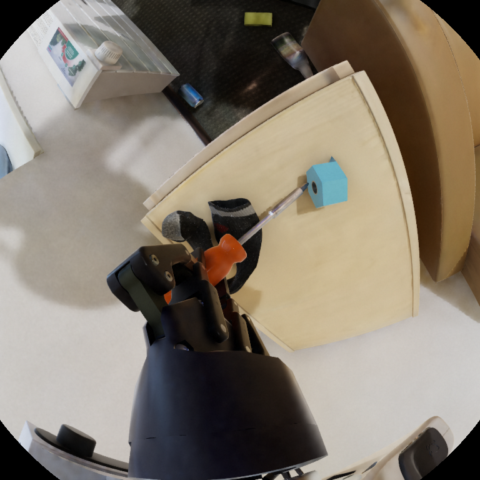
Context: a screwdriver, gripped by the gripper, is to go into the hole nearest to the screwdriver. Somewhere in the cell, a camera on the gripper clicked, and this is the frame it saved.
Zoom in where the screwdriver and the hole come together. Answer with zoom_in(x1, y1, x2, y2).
zoom_in(250, 130, 350, 230)
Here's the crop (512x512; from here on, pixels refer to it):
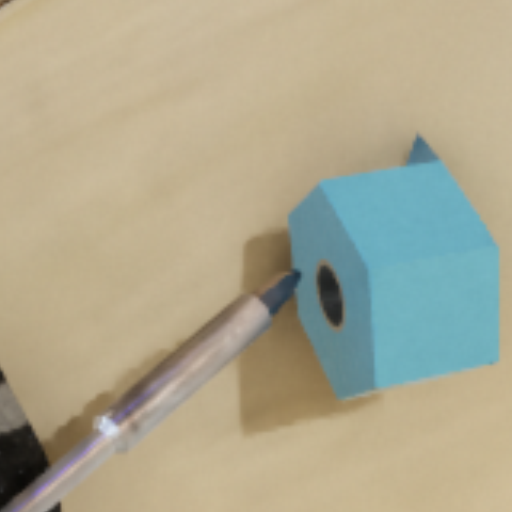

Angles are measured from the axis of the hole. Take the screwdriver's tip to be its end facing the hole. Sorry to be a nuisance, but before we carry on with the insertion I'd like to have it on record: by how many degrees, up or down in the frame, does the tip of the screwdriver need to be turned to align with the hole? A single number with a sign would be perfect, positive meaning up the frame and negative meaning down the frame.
-23°

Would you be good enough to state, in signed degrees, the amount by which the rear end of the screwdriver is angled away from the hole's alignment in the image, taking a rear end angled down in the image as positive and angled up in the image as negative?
+23°

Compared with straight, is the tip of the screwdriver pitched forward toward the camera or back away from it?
The tip is pitched back away from the camera.

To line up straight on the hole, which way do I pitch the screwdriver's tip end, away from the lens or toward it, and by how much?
Toward the lens, 21°

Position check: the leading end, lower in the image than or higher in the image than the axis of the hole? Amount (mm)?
higher, 6.2 mm

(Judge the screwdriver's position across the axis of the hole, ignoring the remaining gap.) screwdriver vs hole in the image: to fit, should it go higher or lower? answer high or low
low

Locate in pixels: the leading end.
(298, 273)

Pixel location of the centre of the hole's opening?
(330, 295)

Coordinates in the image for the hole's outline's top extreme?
(323, 264)

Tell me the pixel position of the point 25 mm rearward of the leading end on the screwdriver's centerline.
(226, 335)

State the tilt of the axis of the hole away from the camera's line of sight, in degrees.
70°

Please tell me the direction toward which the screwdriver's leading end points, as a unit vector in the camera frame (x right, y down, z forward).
[0.74, -0.64, 0.20]

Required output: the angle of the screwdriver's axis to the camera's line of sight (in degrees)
54°

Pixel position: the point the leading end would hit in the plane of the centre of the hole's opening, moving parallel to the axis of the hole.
(322, 268)
